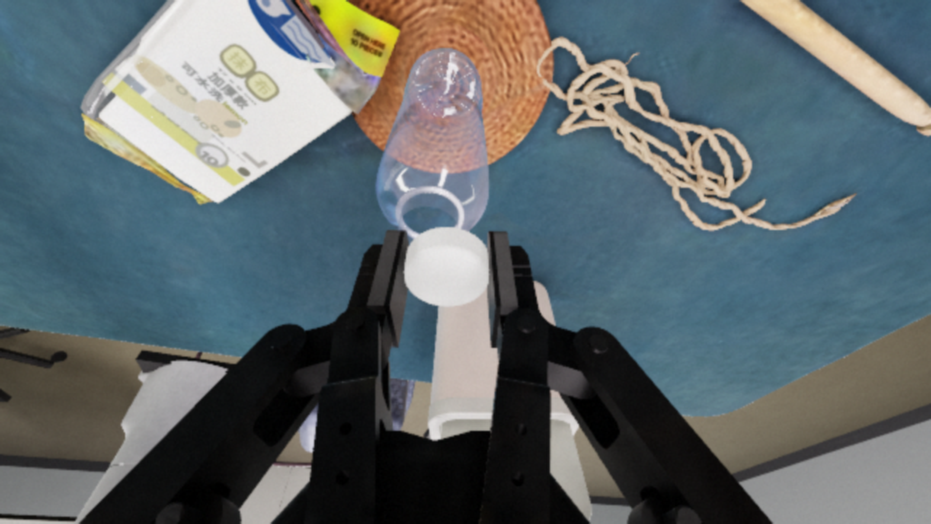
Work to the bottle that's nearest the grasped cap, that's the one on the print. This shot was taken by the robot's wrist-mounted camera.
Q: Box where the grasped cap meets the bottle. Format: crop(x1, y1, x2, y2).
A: crop(370, 120, 550, 300)
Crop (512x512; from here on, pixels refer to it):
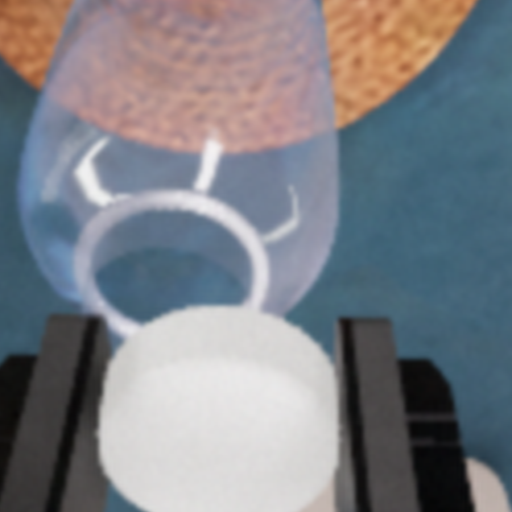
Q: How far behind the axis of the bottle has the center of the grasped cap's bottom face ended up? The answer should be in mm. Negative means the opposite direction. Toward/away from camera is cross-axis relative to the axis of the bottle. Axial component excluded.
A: -3
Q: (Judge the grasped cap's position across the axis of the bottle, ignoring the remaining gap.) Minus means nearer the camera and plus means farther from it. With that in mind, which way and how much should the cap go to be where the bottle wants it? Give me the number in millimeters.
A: +3 mm
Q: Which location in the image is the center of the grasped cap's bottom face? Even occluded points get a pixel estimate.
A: (222, 397)
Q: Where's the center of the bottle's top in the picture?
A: (172, 276)
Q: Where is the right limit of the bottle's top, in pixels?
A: (271, 284)
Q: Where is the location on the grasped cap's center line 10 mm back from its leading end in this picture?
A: (219, 450)
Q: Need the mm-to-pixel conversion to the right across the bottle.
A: 6.5
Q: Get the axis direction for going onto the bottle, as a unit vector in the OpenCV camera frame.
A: [0.00, -0.71, 0.70]
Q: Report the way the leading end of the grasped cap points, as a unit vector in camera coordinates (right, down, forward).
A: [0.00, -0.68, 0.73]
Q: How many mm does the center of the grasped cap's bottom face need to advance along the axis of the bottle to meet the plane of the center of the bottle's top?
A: 28 mm
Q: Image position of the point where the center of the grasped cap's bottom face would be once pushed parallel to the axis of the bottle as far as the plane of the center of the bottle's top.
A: (228, 267)
